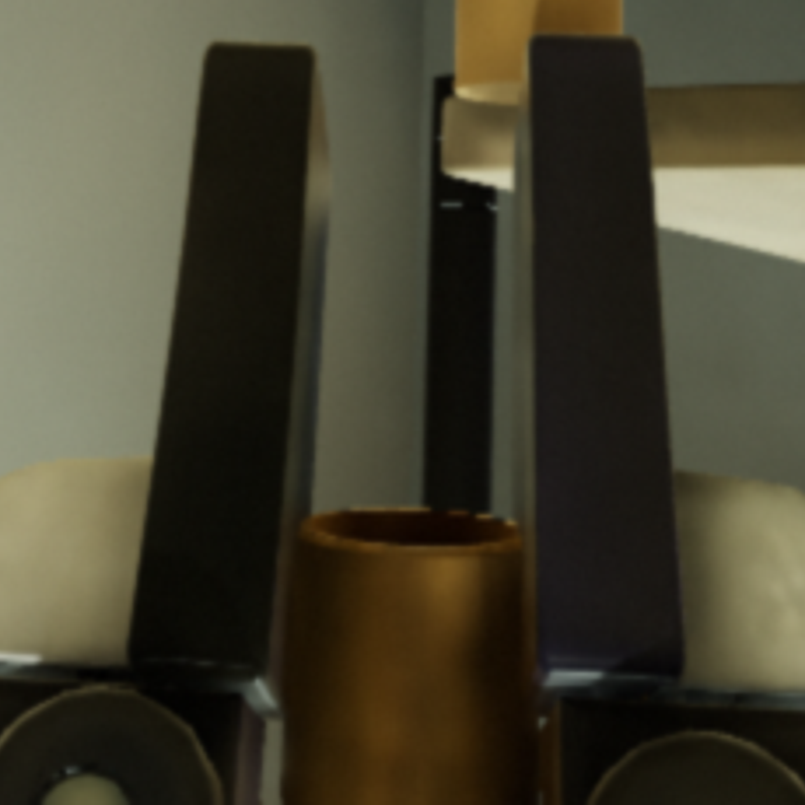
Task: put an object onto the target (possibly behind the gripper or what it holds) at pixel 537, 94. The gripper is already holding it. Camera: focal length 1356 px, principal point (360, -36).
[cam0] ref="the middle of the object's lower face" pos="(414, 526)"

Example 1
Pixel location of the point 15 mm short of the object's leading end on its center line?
(408, 797)
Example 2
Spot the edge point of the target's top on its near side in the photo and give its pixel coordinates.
(541, 82)
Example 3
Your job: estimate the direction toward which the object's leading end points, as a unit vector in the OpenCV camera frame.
[0.03, -0.97, 0.23]
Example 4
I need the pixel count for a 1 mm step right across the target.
14.4
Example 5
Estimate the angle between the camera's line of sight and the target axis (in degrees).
82°
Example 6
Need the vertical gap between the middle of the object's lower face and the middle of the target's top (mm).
27.8 mm
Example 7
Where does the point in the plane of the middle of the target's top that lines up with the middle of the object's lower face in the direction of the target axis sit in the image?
(427, 80)
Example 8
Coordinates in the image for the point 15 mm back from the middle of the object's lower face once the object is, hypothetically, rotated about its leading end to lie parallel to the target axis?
(405, 797)
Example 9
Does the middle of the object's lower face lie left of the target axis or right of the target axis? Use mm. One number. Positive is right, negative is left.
-7.5
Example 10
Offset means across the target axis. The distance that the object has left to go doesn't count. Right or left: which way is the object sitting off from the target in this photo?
left
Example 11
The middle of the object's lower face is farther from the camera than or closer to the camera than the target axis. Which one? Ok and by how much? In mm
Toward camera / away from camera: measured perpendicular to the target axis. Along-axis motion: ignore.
Closer, 5.2 mm
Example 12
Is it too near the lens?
Yes
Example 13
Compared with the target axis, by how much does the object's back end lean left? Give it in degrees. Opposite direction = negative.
-1
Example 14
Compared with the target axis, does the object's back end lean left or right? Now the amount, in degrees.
Right, 1°
